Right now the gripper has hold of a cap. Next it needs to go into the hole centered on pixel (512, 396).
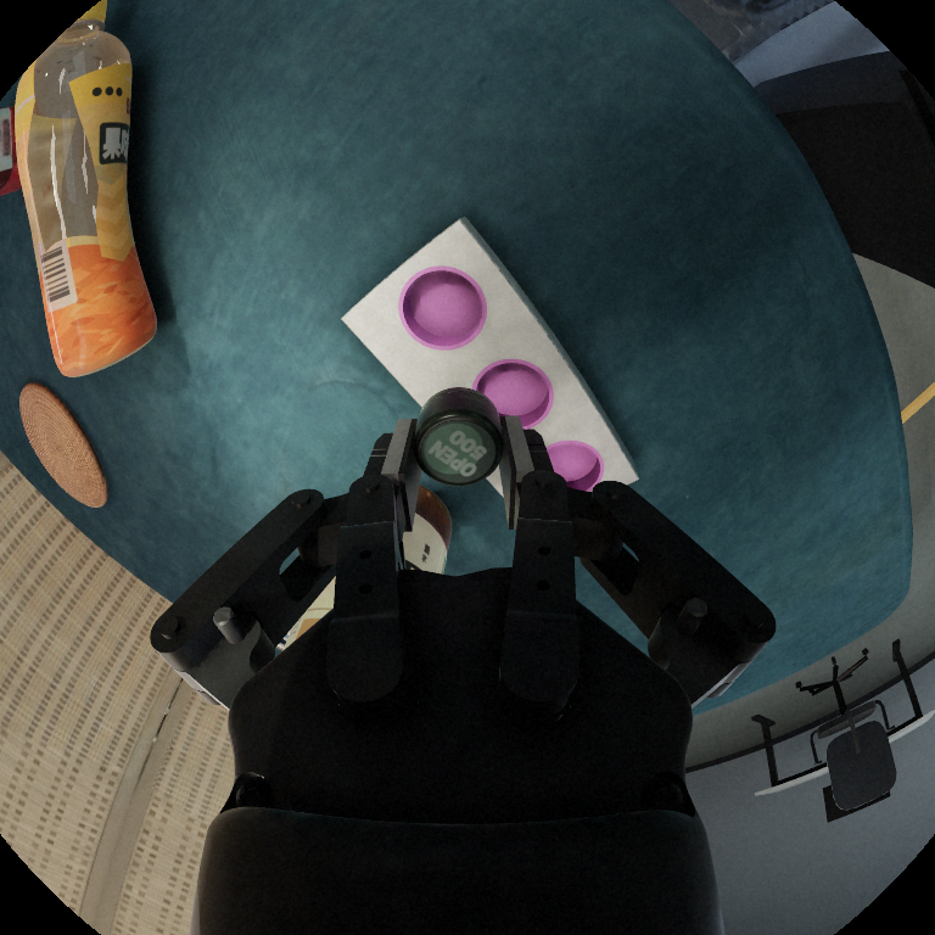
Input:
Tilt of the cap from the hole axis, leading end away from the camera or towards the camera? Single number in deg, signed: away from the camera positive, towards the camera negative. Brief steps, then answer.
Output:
If it were straight, the cap would be seen about 33° from end-on
It's seen about 29° from end-on
Its tail end leans 33 - 29 = 4° towards the camera, so its leading end points away from the camera
Answer: 4

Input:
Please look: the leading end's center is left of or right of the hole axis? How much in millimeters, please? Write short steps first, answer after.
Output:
Leading end at (459, 424), hole at (512, 396)
Gap along the axis ≈ 35.6 mm
Pushed straight in, it lands at (470, 381)
Its miss has a component of 44.0 px left
Scale that way ≈ 2.29 px/mm
Offset = 44.0 / 2.29 = 19.2 mm
Answer: left, 19.2 mm

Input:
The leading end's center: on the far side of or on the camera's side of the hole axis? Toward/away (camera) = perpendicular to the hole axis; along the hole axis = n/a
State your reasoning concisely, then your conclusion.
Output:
Leading end at (459, 424), hole at (512, 396)
Gap along the axis ≈ 35.6 mm
Pushed straight in, it lands at (470, 381)
Its miss has a component of 8.8 px towards the camera
Scale that way ≈ 2.03 px/mm
Offset = 8.8 / 2.03 = 4.3 mm
Answer: camera's side

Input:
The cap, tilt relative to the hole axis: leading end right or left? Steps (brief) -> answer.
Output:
Leading end at (459, 424)
10 mm back along its center line: (458, 438)
If it were straight, that would be at (455, 439)
The difference has a component of 3.6 px right
At about 2.93 px/mm, that's 3.6 / 2.93 = 1.2 mm
Its tail end leans asin(1.2 / 10) = 7° that way, so its leading end points left
Answer: left

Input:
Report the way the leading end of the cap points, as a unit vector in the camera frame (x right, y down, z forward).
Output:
[-0.01, -0.58, 0.82]

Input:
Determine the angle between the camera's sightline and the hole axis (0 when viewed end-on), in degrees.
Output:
28°
